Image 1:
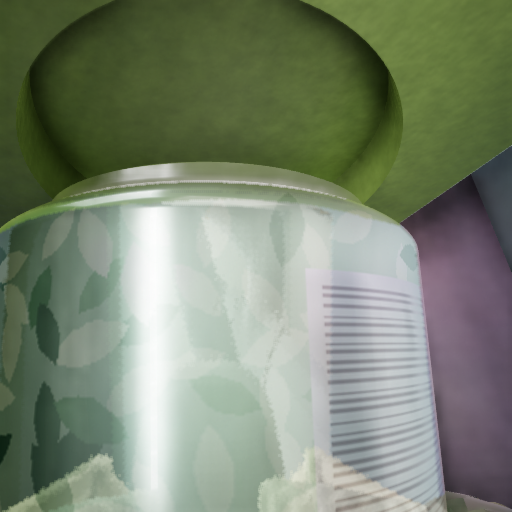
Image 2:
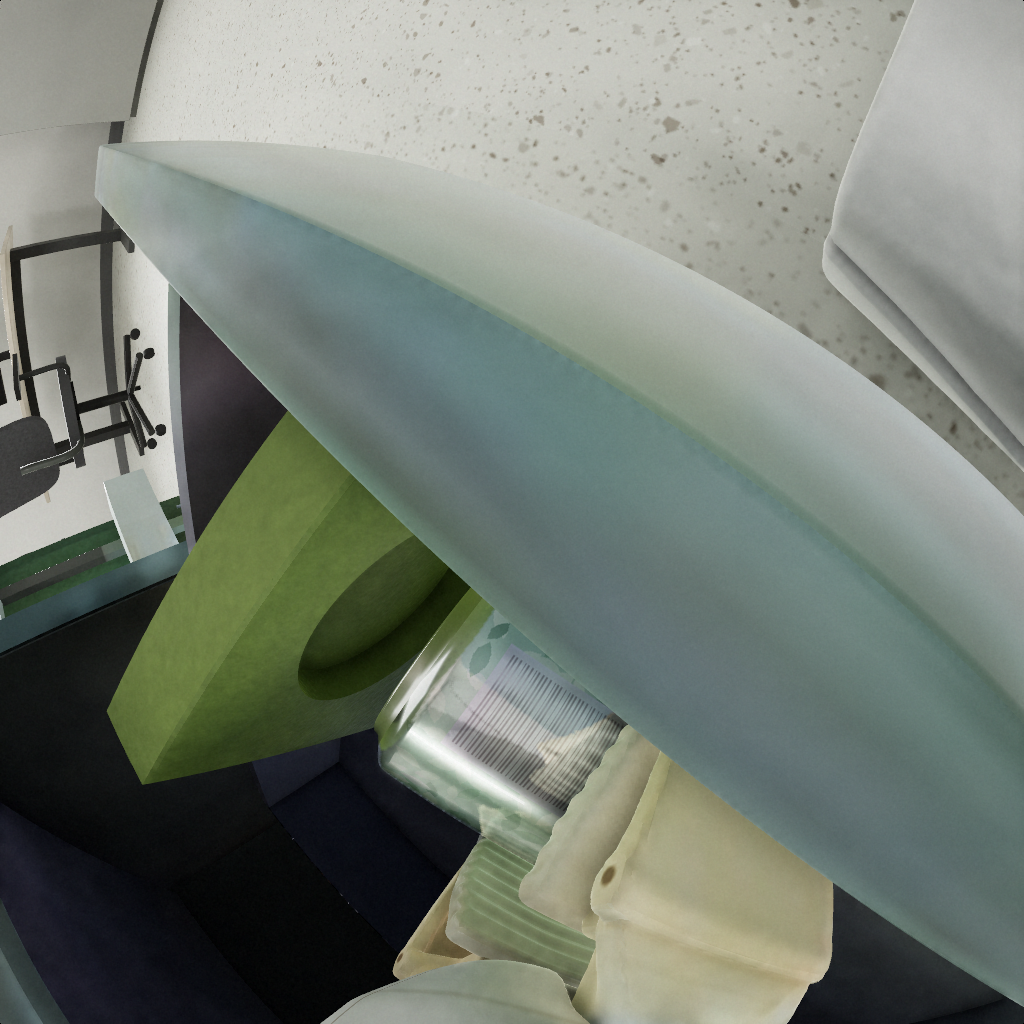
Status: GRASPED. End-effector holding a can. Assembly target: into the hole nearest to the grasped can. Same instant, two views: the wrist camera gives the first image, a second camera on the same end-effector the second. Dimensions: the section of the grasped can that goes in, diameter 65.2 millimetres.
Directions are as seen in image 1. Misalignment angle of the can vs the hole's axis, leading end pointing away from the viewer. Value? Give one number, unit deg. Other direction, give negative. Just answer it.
-16

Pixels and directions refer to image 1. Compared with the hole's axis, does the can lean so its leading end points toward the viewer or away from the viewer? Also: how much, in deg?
toward, 16 degrees

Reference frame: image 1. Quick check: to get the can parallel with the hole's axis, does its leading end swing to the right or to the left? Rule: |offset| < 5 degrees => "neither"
neither
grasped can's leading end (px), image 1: [212, 223]
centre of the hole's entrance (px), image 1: [218, 169]
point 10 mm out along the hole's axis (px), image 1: [219, 214]
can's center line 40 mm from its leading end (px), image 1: [213, 474]
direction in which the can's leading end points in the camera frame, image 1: [-0.03, -0.97, 0.22]
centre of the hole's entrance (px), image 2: [403, 616]
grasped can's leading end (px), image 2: [431, 650]
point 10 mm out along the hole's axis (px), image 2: [428, 642]
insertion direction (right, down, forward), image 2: [-0.71, -0.61, 0.35]
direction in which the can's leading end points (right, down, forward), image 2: [-0.82, -0.57, 0.09]
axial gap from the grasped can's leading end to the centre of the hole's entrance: 11.9 mm
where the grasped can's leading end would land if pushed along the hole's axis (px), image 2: [401, 619]
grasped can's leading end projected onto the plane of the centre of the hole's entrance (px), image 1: [211, 169]
